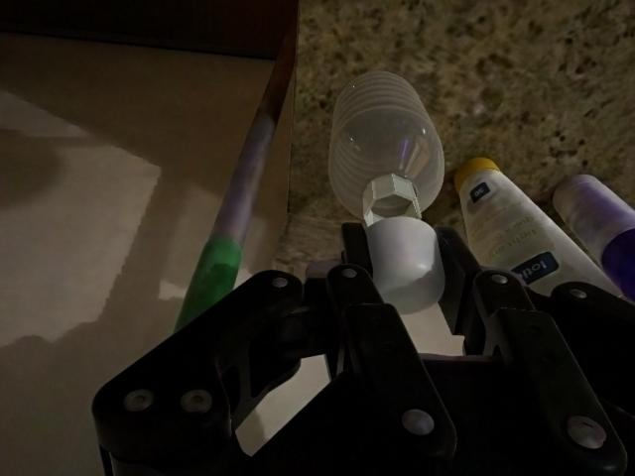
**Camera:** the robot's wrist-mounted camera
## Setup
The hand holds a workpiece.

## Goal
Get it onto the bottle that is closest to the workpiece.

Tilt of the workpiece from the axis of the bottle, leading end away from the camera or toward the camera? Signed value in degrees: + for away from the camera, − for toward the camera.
-16
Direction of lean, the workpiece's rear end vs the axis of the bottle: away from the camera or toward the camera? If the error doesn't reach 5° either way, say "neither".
away
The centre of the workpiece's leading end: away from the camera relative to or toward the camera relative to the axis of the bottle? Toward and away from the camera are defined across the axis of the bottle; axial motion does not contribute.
toward
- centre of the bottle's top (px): (392, 217)
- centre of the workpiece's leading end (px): (397, 245)
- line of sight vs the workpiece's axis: 46°
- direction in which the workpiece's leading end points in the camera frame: [0.01, -0.70, 0.71]
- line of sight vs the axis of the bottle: 27°
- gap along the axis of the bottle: 2.61 cm
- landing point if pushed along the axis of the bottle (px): (392, 213)
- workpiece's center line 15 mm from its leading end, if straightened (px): (400, 268)
